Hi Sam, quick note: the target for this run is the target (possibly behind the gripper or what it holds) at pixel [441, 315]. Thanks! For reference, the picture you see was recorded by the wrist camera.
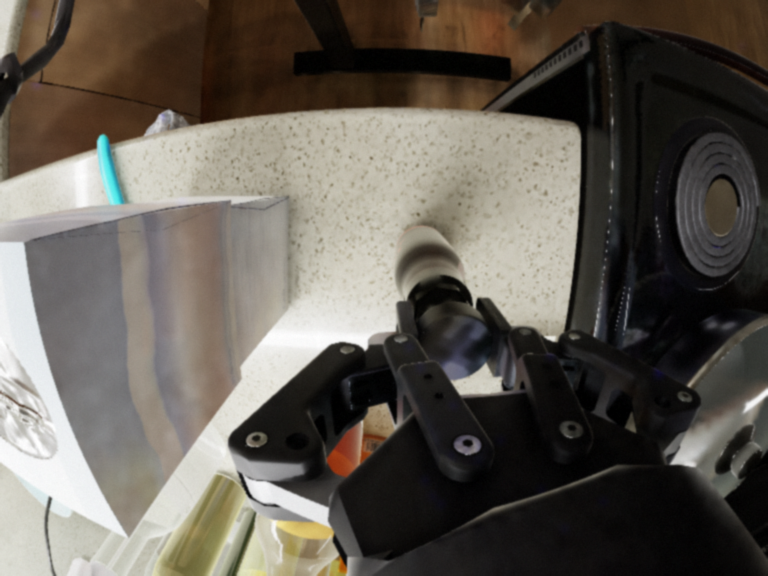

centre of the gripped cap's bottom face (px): (449, 334)
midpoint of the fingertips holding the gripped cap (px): (442, 317)
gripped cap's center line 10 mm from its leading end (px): (454, 347)
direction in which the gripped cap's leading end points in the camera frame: [-0.03, -0.40, 0.91]
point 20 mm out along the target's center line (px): (447, 332)
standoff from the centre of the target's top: 9 mm
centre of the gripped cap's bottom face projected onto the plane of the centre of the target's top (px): (447, 326)
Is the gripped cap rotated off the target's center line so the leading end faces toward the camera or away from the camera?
toward
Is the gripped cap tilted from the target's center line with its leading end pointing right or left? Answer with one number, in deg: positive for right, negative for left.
-1
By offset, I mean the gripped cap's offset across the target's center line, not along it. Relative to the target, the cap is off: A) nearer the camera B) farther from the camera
B
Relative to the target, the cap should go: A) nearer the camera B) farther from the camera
A
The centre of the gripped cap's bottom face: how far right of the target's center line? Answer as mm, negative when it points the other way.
1
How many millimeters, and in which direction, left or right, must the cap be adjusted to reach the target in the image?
1 mm, left
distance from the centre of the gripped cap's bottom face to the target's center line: 6 mm
